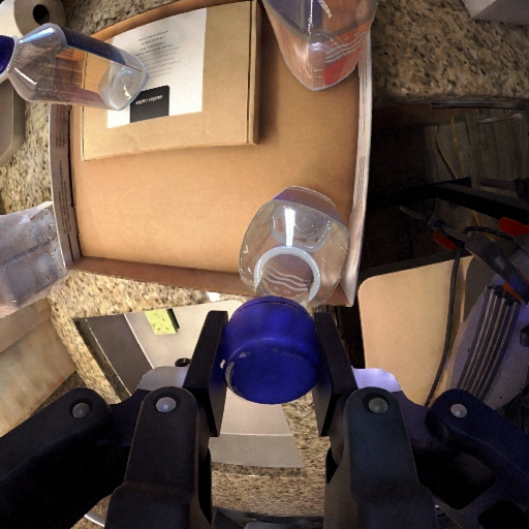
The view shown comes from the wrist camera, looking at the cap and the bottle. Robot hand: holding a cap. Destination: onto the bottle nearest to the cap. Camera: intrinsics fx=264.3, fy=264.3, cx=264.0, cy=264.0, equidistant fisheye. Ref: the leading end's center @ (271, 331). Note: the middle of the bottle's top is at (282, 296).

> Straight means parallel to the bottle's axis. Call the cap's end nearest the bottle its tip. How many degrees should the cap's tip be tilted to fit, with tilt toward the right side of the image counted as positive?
9°

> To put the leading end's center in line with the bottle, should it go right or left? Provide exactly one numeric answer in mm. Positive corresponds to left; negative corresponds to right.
0

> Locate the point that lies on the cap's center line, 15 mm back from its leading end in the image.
(270, 362)

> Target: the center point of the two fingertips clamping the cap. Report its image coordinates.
(269, 334)

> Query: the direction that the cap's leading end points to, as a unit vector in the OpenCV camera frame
[0.03, -0.41, 0.91]

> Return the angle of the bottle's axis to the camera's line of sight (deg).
29

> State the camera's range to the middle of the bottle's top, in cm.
11.4 cm

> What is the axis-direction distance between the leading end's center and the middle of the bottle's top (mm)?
27

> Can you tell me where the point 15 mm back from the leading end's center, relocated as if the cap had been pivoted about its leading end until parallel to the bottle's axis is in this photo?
(262, 359)

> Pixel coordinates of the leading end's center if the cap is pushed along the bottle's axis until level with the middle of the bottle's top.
(281, 295)
